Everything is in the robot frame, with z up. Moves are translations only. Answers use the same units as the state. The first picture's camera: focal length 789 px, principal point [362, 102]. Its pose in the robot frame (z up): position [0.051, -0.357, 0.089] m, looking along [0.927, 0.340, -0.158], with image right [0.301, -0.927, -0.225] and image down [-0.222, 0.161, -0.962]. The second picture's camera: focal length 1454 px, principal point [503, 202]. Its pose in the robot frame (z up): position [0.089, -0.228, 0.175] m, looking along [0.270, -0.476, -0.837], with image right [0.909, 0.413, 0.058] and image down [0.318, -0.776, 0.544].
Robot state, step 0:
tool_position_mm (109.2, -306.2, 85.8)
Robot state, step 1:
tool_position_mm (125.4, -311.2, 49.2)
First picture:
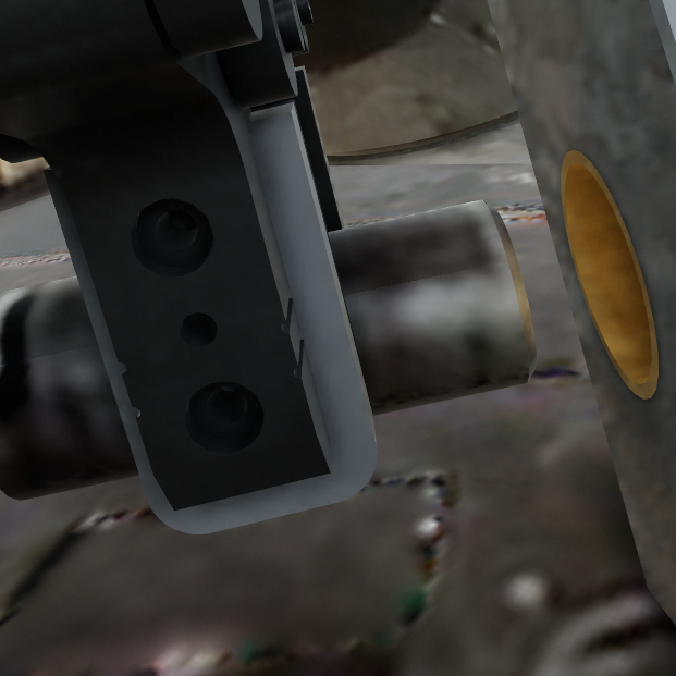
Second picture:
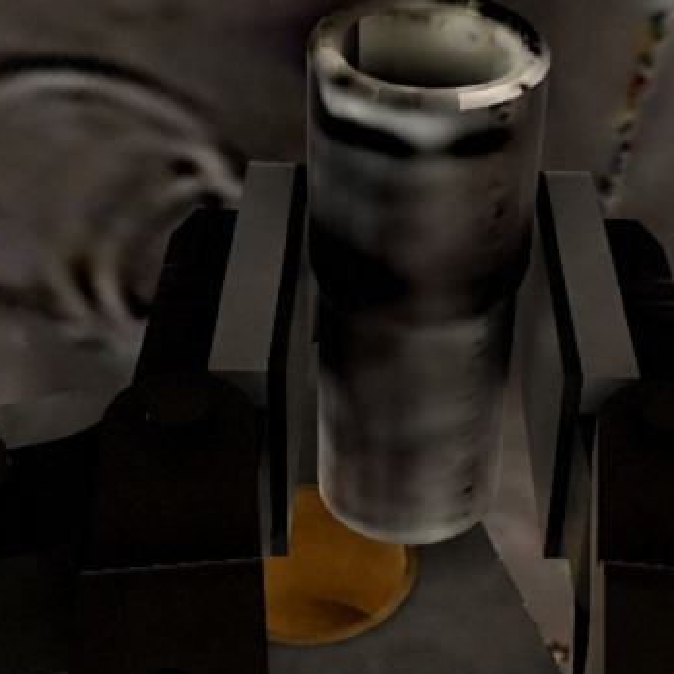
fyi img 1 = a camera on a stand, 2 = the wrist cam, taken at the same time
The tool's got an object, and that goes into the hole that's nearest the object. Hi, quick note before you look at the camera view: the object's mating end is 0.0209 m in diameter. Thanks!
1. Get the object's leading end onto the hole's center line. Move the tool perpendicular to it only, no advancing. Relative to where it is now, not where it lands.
(-10.4, -3.9, 4.5)
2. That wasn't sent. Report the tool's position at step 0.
(109.2, -306.2, 85.8)
